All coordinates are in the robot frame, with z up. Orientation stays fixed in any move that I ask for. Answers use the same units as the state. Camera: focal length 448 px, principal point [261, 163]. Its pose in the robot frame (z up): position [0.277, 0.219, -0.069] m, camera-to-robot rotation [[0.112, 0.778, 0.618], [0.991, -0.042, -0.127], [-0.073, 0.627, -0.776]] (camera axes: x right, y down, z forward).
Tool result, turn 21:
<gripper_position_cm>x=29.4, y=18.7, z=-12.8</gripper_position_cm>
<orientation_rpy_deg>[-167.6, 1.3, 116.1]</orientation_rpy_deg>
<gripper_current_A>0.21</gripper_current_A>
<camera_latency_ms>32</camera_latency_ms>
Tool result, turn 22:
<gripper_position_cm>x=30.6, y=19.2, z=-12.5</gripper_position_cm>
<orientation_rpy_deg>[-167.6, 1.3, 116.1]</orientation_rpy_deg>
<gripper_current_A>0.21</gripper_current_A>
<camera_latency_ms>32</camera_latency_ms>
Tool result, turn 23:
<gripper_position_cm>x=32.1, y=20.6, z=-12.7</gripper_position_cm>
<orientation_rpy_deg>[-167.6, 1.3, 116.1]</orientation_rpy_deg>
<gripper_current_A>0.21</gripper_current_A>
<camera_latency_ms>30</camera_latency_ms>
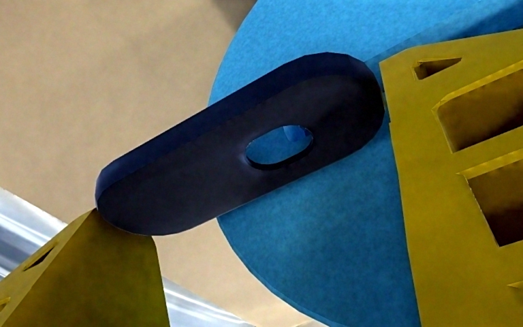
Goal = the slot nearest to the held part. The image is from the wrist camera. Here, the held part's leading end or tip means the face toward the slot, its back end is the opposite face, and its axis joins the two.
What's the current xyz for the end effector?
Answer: x=32.1, y=20.6, z=-12.7
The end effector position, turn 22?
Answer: x=30.6, y=19.2, z=-12.5
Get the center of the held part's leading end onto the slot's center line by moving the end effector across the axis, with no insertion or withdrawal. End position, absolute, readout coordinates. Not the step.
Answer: x=30.1, y=22.9, z=-14.4
